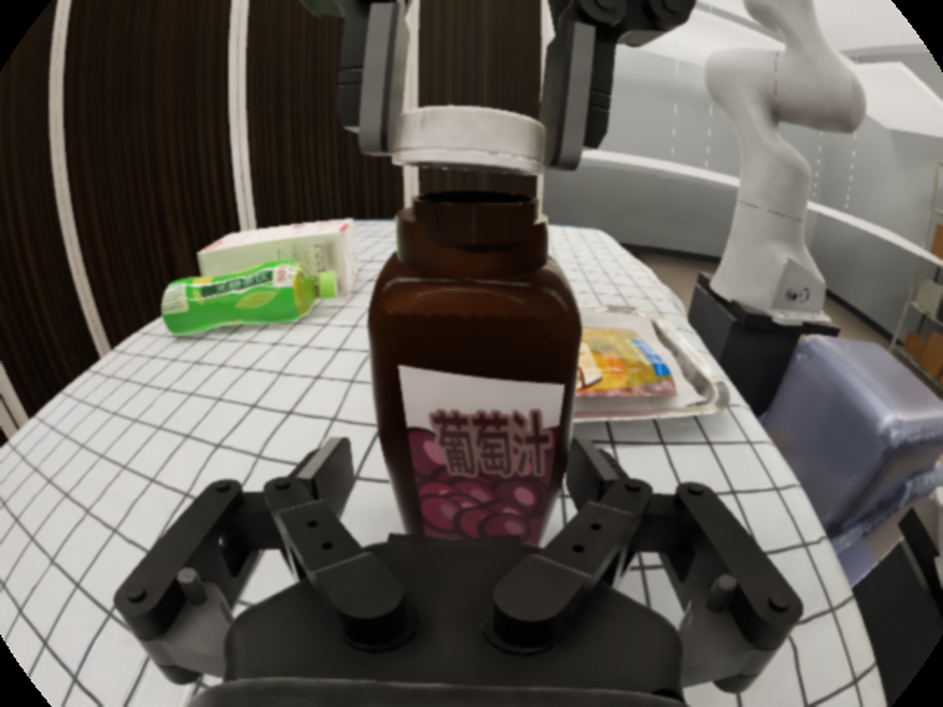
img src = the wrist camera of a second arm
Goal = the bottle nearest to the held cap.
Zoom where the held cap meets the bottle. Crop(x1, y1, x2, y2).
crop(320, 30, 590, 300)
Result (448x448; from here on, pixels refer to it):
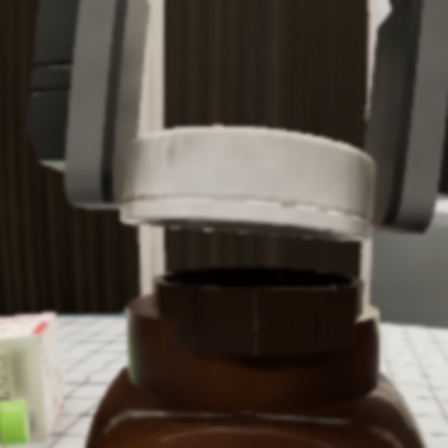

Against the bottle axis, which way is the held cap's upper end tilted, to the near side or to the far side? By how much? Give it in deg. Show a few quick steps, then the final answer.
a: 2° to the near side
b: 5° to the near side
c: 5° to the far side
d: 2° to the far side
If it were straight, the held cap would be seen about 88° from end-on
It's seen about 93° from end-on
Its upper end leans 93 - 88 = 5° to the far side, so its lower end points to the near side
=> c

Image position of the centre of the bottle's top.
[258, 276]

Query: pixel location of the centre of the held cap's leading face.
[245, 228]

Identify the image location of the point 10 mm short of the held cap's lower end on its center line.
[250, 167]

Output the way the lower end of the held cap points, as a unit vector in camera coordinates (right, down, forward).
[-0.08, 0.90, 0.43]

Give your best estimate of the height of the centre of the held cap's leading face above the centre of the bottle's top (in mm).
7.7 mm

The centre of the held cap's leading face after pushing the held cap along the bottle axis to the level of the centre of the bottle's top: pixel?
[245, 275]

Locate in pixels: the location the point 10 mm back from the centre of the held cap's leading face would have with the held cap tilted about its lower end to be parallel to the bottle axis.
[246, 166]
